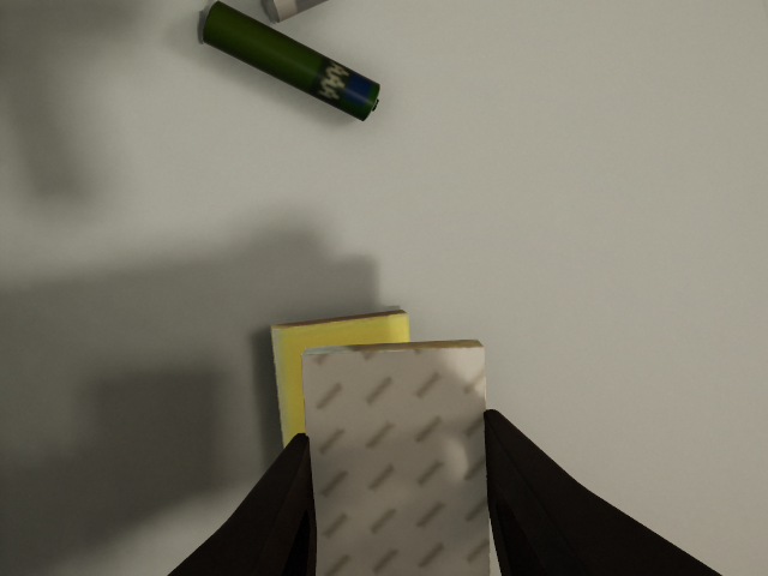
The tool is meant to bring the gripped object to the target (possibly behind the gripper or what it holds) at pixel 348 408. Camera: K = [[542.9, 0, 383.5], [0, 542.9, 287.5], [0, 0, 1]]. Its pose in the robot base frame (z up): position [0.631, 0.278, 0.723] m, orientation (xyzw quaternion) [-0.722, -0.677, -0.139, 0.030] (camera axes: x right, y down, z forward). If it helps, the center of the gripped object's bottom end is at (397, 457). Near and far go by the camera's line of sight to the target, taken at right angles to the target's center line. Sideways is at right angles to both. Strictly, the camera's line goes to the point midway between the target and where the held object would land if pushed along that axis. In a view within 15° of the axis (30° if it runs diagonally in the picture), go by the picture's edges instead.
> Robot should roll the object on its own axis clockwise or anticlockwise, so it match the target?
anticlockwise
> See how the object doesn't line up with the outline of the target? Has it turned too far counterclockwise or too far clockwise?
clockwise
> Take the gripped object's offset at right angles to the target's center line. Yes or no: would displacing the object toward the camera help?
No
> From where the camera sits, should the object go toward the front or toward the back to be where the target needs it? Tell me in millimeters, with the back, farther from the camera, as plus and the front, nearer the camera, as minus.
+1.0 mm
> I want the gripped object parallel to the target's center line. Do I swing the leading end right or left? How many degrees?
left, 11 deg
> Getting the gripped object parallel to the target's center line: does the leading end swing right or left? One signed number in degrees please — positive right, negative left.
-11
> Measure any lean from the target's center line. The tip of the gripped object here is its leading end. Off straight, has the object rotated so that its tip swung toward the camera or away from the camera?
Away from the camera
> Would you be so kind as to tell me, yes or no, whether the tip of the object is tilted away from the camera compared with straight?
Yes
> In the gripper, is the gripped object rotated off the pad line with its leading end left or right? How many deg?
0 deg
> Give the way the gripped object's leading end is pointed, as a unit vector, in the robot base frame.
[0.06, 0.24, -0.97]
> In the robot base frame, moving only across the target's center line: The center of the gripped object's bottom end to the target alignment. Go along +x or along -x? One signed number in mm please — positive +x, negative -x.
2.8
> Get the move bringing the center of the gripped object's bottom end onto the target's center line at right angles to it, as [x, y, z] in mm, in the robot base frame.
[2.8, -3.8, 0.0]
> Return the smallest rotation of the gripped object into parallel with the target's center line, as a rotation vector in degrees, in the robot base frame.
[-14, 3, 0]
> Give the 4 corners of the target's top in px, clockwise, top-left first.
(270, 332), (408, 315), (418, 477), (289, 503)
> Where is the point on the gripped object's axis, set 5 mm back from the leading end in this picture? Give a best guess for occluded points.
(397, 467)
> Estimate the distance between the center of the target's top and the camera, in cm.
15.6 cm
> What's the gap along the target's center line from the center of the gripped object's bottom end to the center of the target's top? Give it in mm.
37.5 mm
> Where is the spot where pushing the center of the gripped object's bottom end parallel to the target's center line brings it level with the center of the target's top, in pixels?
(361, 397)
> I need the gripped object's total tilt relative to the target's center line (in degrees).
14 deg
